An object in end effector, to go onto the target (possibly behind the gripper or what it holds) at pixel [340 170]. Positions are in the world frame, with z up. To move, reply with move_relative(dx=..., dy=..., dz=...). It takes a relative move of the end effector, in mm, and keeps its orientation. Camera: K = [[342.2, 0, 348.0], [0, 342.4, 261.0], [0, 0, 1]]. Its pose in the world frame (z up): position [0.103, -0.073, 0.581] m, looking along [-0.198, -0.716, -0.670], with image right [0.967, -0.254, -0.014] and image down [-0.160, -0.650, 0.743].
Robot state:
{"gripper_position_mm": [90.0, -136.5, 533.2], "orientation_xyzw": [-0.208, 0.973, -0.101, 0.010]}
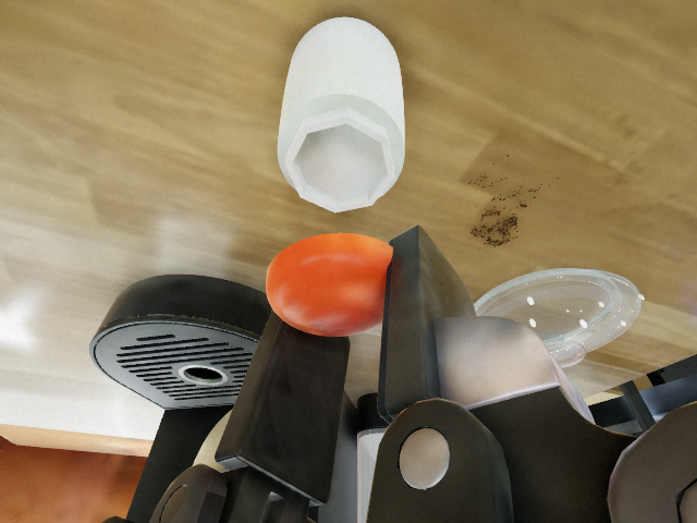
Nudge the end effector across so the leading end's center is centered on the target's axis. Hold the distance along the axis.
move_relative(dx=4.1, dy=14.0, dz=0.0)

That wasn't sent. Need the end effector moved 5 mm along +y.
move_relative(dx=0.0, dy=5.0, dz=0.0)
